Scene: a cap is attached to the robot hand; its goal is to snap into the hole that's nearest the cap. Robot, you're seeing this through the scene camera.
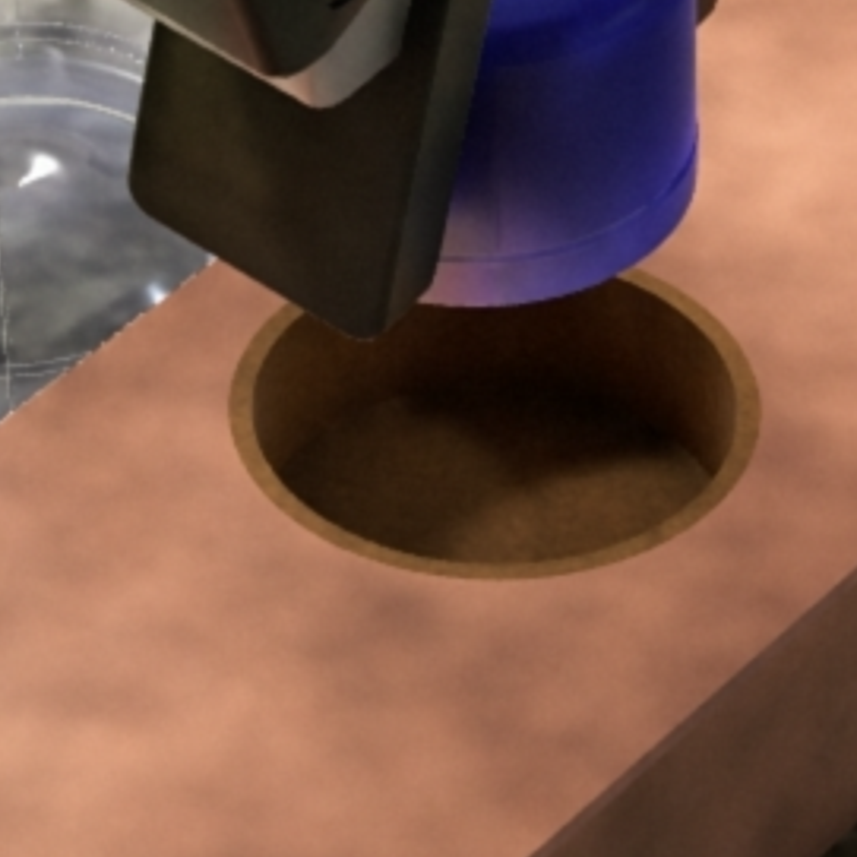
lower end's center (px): (476, 172)
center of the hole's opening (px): (494, 405)
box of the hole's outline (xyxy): [253, 255, 737, 563]
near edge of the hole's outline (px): (493, 564)
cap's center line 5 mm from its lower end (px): (476, 115)
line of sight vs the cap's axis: 53°
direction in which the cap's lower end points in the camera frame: [0.03, 0.80, 0.61]
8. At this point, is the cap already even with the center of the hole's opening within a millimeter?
no
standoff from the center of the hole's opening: 30.8 mm
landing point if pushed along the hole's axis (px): (474, 506)
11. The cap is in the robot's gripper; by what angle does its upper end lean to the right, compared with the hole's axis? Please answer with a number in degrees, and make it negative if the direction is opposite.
-1
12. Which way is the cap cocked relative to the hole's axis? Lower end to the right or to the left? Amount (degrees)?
right, 1°
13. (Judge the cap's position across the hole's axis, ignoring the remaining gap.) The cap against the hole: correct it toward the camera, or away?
away
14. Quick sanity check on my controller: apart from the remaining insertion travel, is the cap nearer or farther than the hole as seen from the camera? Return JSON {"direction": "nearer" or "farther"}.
{"direction": "nearer"}
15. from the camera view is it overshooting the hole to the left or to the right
to the left
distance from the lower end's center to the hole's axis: 11.8 mm
